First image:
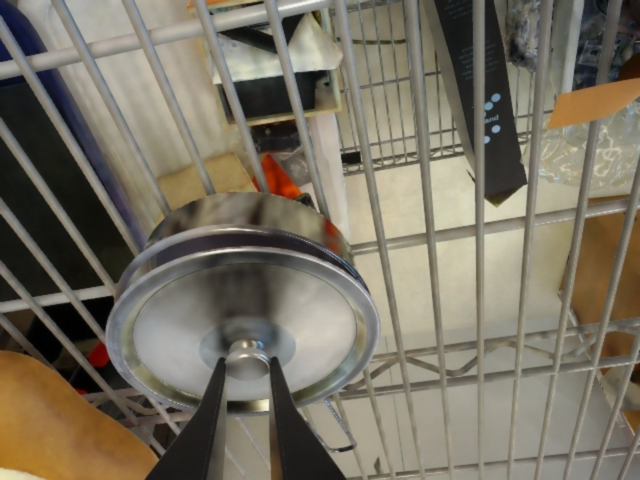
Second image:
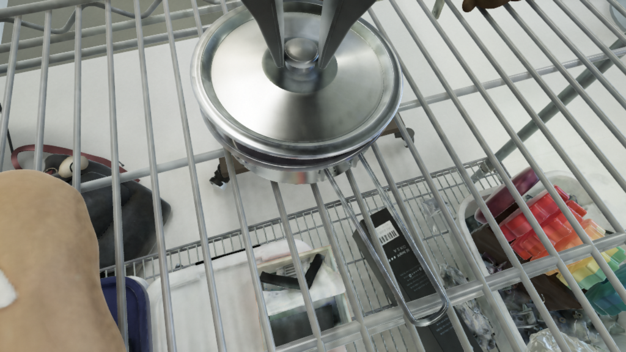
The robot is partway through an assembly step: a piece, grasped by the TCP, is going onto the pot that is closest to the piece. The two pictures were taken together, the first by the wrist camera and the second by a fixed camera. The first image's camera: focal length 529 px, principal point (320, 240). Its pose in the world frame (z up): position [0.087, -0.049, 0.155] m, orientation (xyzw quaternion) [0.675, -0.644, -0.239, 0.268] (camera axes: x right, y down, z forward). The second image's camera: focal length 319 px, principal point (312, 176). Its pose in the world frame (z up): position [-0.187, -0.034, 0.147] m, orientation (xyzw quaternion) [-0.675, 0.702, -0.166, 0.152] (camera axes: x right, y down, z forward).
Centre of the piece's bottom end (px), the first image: (247, 339)
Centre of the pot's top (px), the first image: (246, 325)
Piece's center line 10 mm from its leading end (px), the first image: (248, 361)
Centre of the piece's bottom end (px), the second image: (299, 71)
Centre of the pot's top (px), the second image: (297, 82)
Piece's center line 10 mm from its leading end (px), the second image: (300, 55)
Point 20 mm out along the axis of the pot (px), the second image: (296, 50)
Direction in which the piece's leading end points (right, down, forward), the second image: [-0.10, 0.44, 0.89]
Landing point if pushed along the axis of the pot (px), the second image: (299, 81)
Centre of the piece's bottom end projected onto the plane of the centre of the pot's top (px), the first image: (249, 324)
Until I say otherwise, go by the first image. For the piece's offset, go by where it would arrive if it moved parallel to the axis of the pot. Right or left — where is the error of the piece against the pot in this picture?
Right
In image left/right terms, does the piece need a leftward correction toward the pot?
Yes
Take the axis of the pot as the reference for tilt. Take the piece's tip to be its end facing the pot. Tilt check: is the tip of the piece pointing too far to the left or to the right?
left
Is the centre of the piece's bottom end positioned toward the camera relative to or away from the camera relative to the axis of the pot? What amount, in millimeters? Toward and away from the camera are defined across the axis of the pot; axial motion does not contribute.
0.4 mm toward
